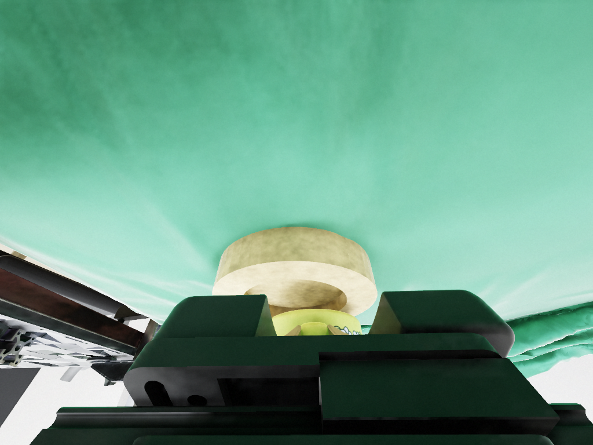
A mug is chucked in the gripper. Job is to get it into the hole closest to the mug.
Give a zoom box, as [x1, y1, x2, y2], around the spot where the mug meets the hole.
[210, 200, 450, 440]
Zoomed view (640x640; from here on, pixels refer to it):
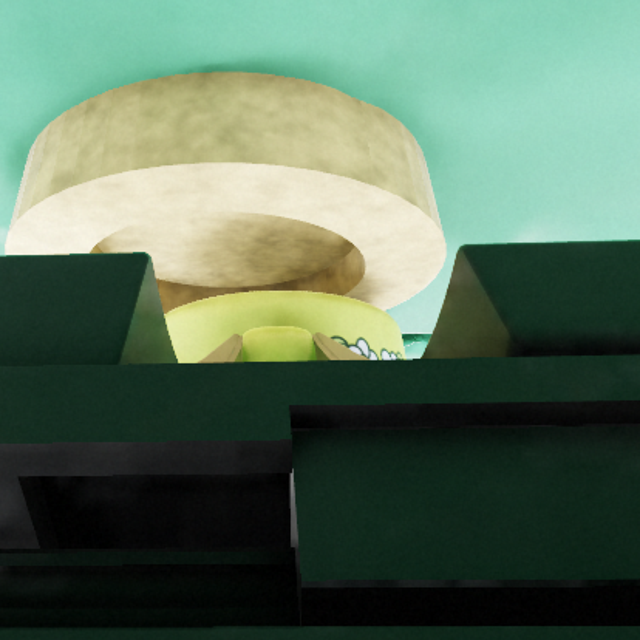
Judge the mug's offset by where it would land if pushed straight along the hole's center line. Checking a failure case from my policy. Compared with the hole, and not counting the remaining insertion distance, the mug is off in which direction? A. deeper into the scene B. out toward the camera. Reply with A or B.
A
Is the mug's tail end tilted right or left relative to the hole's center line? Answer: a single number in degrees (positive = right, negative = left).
0.3
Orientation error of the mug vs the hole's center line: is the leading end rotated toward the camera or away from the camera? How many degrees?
0.5 degrees away
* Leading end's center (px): (272, 333)
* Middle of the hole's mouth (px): (225, 275)
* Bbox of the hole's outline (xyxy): [86, 212, 365, 319]
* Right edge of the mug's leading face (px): (396, 331)
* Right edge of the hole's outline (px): (364, 273)
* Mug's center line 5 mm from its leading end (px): (273, 348)
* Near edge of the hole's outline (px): (219, 211)
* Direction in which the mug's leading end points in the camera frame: [0.00, -0.75, 0.66]
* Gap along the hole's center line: 12.1 mm
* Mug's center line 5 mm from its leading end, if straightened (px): (273, 349)
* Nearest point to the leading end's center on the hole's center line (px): (225, 313)
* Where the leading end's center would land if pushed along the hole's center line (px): (271, 296)
